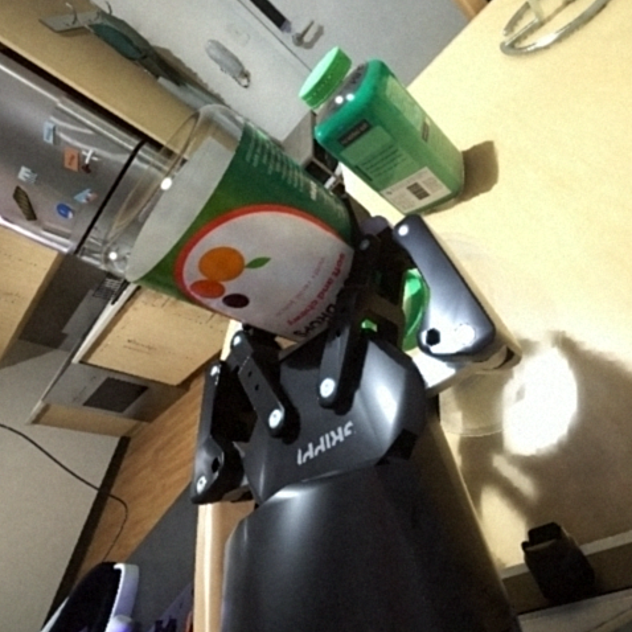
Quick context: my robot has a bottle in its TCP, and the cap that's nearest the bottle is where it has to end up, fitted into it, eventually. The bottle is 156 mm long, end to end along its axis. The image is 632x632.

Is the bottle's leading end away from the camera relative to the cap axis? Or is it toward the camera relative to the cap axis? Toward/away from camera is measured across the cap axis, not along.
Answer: Toward
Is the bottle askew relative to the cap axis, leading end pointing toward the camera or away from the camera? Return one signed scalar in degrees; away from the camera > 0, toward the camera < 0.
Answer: 7.9
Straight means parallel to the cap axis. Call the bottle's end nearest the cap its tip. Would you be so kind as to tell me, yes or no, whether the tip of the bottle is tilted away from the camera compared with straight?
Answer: Yes
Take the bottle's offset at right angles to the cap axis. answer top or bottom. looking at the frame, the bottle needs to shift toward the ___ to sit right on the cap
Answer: top
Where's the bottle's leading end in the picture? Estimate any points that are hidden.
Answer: (380,308)
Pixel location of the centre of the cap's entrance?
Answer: (391,304)
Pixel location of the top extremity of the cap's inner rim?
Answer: (409,271)
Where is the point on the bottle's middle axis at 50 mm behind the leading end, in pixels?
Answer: (332,280)
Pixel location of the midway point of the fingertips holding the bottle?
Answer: (302,236)
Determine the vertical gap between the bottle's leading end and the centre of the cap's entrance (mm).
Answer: 11 mm
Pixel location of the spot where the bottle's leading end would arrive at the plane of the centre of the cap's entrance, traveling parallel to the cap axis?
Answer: (390,314)
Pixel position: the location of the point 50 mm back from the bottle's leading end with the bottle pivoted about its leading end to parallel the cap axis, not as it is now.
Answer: (326,277)
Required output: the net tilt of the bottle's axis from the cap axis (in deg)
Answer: 7.9 degrees
